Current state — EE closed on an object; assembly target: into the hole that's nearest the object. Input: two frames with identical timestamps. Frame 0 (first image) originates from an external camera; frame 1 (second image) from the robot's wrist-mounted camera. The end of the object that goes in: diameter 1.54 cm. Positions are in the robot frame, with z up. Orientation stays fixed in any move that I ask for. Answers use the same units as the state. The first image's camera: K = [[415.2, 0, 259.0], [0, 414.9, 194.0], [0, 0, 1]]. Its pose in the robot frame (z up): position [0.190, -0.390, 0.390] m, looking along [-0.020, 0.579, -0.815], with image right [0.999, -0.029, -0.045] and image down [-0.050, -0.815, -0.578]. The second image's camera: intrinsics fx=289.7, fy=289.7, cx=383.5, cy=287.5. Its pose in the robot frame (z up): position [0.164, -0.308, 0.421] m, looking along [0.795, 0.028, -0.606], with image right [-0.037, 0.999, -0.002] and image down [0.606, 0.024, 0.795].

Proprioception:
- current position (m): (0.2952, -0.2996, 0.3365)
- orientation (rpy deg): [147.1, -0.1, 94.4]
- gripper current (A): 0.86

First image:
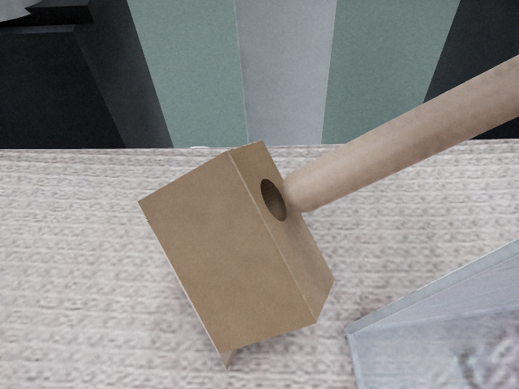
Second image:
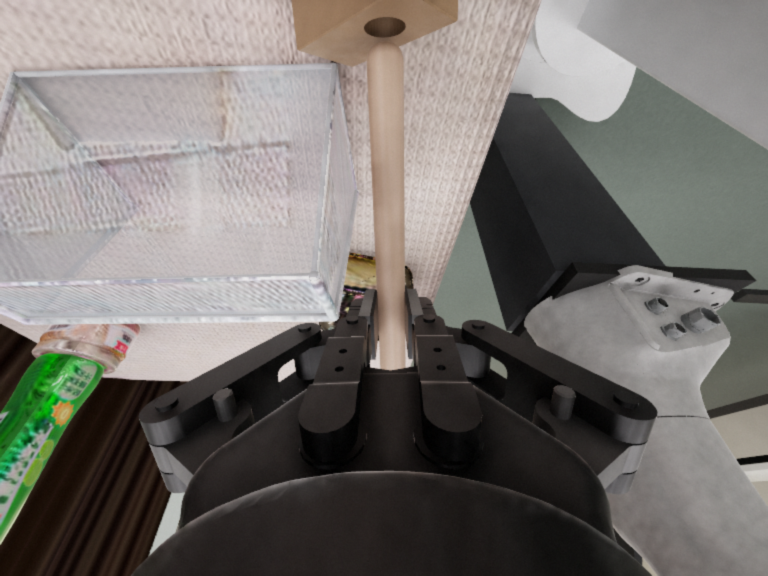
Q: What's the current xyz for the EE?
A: (0.2952, -0.2996, 0.3365)

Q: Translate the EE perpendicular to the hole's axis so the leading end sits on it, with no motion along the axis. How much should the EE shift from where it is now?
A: (-0.0012, 0.0003, 0.0018)
